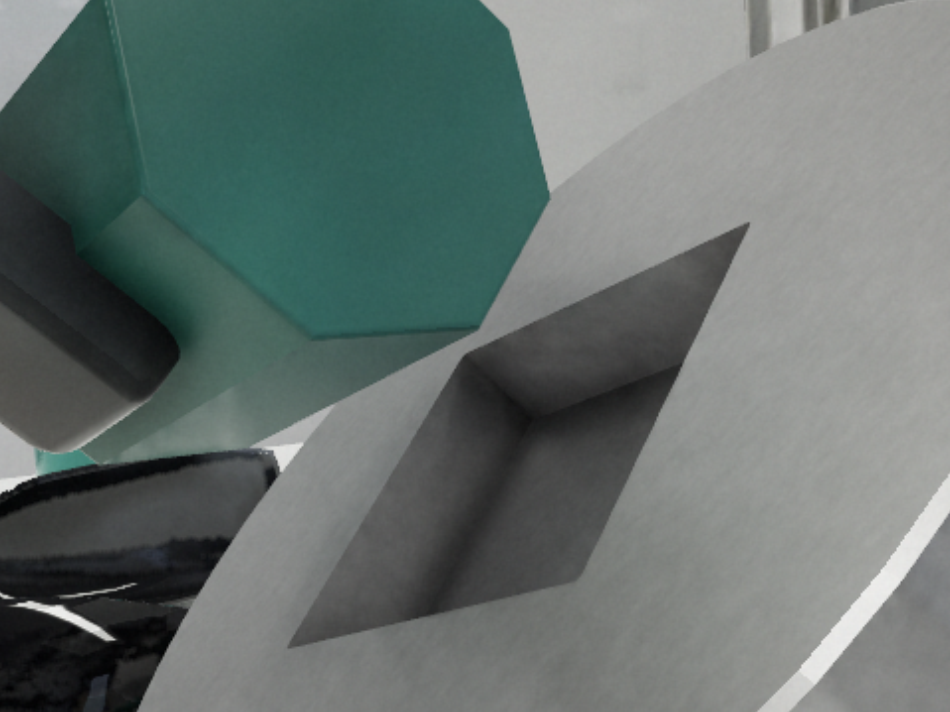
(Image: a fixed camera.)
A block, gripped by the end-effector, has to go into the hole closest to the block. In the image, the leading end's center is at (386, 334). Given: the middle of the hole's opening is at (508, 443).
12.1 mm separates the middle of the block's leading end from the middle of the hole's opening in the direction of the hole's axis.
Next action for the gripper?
Shift the block 11.1 mm nearer to the camera. Then push it straight in.
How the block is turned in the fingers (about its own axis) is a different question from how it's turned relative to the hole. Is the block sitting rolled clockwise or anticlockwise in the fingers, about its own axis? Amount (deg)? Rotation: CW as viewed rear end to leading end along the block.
Anticlockwise, 1 deg
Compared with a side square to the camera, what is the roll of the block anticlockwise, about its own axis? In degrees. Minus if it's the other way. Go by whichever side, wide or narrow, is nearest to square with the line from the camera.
35
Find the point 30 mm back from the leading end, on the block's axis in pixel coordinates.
(132, 112)
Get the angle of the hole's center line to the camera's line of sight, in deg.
69 deg
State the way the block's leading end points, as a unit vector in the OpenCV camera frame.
[0.71, 0.62, 0.32]
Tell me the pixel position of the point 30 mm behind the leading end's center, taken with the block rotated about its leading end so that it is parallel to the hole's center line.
(140, 103)
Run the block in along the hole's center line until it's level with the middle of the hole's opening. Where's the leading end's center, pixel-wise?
(476, 418)
